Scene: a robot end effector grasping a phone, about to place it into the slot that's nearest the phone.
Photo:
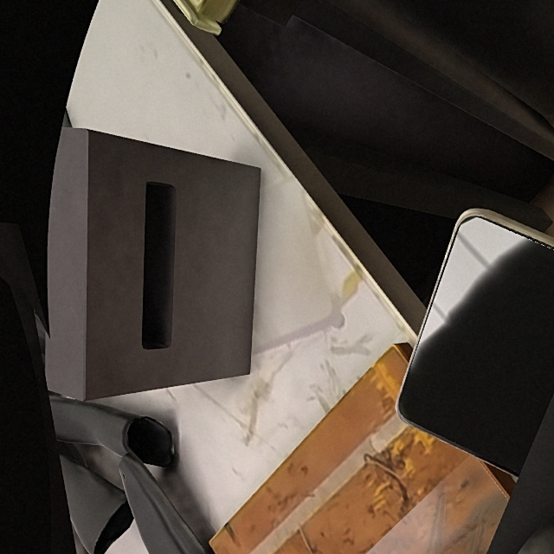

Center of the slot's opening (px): (159, 267)
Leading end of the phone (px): (429, 313)
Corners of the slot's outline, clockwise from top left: (145, 180), (176, 185), (171, 347), (141, 350)
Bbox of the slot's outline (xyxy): [141, 180, 176, 350]
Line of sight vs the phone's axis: 71 degrees
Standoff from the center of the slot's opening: 165.2 mm
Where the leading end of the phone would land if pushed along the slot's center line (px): (102, 254)
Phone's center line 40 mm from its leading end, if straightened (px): (541, 333)
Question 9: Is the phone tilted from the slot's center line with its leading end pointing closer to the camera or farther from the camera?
Closer
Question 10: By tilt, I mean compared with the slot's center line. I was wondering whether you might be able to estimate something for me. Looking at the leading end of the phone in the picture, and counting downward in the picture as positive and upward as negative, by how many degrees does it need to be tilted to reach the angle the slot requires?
+14°
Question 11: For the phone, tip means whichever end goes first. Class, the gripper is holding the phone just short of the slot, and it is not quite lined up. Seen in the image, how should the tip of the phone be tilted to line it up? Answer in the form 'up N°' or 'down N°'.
down 14°
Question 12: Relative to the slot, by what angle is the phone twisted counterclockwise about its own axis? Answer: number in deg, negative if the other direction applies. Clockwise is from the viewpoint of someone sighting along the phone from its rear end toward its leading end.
4
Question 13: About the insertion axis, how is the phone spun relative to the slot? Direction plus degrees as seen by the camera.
CCW 4°
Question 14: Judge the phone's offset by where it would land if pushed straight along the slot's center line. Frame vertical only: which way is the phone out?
Toward the top
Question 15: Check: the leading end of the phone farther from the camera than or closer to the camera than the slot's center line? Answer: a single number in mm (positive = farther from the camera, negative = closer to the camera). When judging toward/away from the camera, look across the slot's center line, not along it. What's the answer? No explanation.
-24.6
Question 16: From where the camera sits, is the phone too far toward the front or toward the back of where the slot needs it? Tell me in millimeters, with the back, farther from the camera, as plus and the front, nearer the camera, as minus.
-24.6 mm
